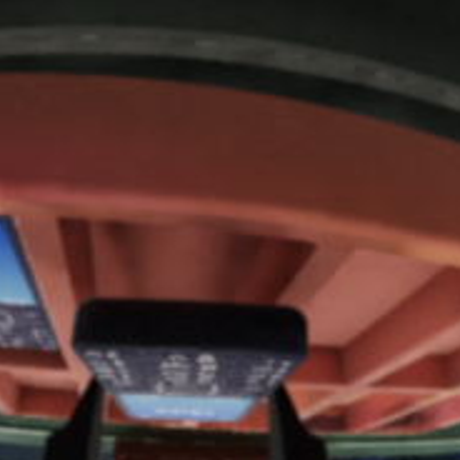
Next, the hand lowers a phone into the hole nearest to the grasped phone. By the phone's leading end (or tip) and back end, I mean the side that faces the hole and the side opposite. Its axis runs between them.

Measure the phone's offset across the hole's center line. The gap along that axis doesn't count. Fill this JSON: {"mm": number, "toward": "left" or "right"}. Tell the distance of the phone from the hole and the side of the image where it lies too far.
{"mm": 8.3, "toward": "right"}
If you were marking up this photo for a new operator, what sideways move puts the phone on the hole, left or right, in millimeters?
Left, 8.3 mm
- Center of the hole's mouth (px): (166, 329)
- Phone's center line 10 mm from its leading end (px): (186, 390)
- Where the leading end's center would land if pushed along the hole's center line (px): (188, 327)
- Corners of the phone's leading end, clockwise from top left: (81, 291), (302, 300), (236, 396), (133, 392)
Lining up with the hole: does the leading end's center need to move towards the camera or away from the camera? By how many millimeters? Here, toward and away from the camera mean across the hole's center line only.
Hard to tell from this view: somewhere between 6.0 mm towards and 6.0 mm away. I'd look again from closer, or from another side.
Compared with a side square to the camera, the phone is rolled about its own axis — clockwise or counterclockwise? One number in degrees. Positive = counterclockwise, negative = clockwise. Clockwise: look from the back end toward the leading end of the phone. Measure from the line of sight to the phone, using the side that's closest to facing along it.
0
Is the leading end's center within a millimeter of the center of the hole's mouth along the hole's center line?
No
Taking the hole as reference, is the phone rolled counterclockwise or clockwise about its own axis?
Counterclockwise
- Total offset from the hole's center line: 8.7 mm
